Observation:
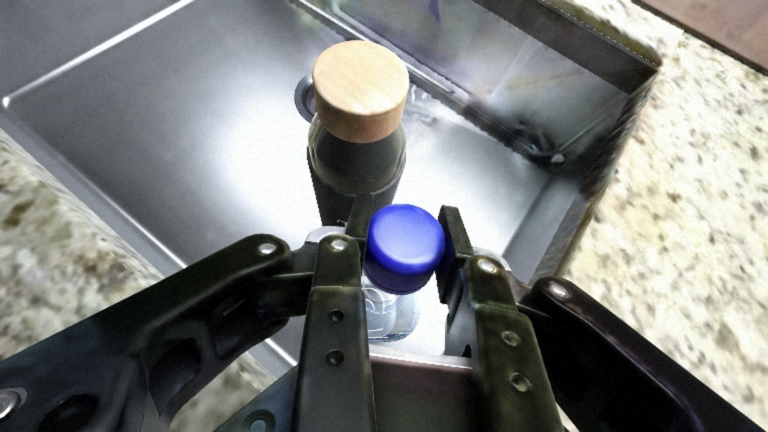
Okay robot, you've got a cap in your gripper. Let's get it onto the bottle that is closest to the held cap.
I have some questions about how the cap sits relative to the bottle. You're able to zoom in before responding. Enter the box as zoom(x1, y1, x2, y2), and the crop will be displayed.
zoom(340, 220, 470, 350)
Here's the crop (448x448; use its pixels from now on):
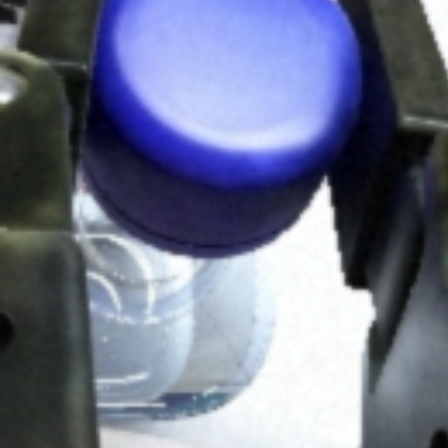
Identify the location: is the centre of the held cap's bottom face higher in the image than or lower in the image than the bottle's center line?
Higher
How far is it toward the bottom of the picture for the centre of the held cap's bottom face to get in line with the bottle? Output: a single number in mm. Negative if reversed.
2
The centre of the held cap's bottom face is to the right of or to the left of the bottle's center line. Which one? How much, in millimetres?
1 mm right
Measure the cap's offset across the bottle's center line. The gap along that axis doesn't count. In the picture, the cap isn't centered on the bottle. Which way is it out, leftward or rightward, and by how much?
Rightward, 1 mm
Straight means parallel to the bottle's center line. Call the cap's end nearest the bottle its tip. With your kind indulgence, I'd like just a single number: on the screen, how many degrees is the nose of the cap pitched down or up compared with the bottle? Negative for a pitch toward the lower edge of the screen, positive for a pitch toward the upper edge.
-12°
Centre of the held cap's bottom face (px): x=199, y=136
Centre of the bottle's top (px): x=152, y=207
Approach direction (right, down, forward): [-0.11, 0.36, 0.92]
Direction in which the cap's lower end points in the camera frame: [-0.11, 0.55, 0.83]
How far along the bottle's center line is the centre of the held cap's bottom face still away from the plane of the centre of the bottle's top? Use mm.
Unclear when looking along the axis: probably 31 to 49 mm. A side view would settle it.
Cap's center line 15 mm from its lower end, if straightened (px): x=220, y=104
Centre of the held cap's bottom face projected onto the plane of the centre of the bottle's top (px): x=161, y=192
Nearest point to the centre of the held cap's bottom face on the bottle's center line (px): x=188, y=155
